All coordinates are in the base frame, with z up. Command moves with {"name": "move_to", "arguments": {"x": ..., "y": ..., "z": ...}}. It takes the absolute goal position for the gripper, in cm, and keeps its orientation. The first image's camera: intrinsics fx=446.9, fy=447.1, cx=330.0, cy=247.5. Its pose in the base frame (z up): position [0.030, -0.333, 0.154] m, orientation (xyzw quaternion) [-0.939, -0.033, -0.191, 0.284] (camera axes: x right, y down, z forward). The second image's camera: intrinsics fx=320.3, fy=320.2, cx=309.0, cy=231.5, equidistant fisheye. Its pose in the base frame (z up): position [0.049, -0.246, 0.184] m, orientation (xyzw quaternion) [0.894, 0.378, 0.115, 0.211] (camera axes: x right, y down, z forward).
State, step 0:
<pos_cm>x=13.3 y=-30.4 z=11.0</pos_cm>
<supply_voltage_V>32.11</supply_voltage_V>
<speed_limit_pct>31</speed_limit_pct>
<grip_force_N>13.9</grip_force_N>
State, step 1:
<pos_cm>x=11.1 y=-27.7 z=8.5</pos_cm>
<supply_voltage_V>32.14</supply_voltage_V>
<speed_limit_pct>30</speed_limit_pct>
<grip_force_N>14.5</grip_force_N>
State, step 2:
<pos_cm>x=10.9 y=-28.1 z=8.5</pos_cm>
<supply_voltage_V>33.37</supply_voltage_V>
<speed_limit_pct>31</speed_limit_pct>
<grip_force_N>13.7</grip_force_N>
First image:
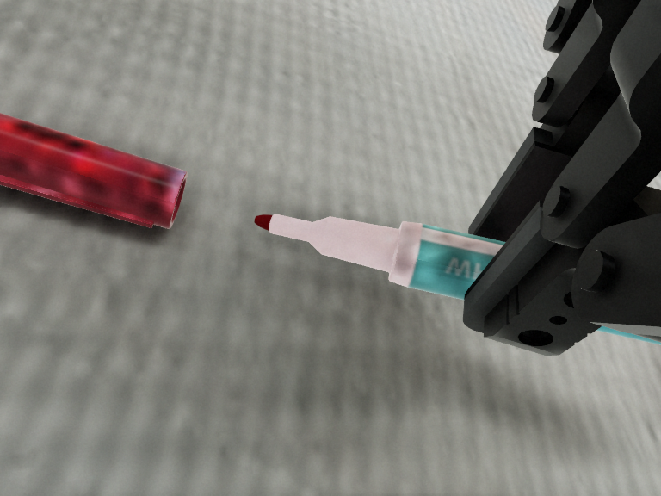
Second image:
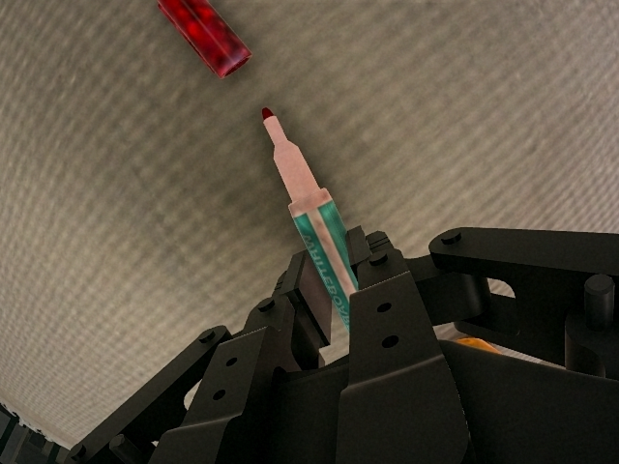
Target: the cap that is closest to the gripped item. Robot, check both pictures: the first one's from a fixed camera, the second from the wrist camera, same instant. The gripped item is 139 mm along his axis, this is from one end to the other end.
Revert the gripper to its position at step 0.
{"name": "move_to", "arguments": {"x": 13.3, "y": -30.4, "z": 11.0}}
